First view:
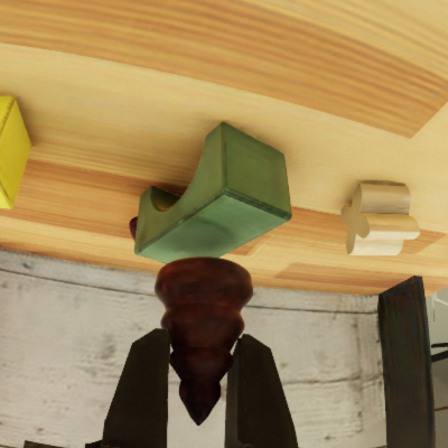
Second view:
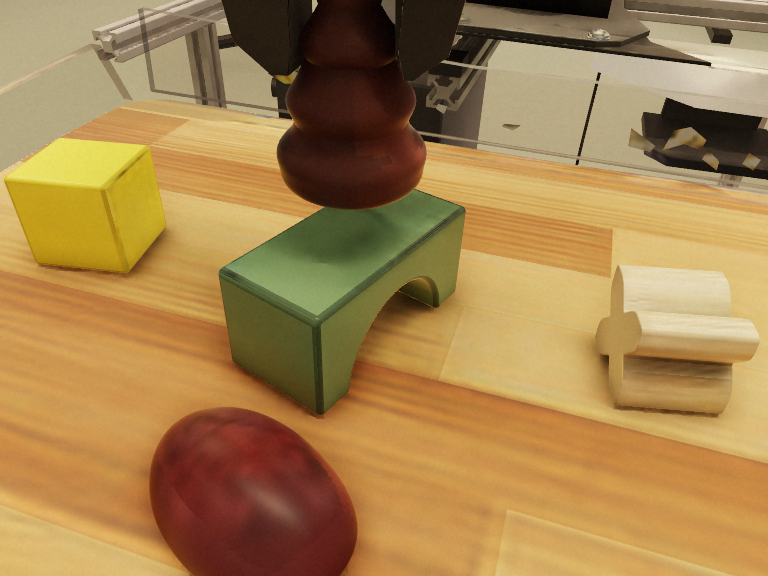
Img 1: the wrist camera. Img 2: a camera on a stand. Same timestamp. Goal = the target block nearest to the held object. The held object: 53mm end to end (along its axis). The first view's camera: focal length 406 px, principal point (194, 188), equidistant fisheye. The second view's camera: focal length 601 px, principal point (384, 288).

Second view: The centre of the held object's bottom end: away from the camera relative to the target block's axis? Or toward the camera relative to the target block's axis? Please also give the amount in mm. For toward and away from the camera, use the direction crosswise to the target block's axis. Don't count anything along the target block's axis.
Away, 2 mm
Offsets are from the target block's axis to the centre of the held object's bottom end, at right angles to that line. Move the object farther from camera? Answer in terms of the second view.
No
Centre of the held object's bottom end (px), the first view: (204, 270)
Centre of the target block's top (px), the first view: (205, 239)
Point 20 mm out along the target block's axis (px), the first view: (204, 291)
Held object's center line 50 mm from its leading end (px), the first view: (198, 417)
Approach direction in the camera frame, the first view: [0.03, -0.84, 0.54]
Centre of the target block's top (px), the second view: (353, 234)
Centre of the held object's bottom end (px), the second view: (352, 182)
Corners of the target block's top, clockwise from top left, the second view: (214, 268), (378, 172), (469, 205), (316, 323)
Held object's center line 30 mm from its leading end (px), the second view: (350, 48)
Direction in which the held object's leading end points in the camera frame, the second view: [-0.02, 0.79, 0.61]
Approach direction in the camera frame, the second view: [-0.03, 0.80, 0.60]
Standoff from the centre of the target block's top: 13 mm
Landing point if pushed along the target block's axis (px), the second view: (352, 229)
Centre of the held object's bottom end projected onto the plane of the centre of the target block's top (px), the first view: (205, 237)
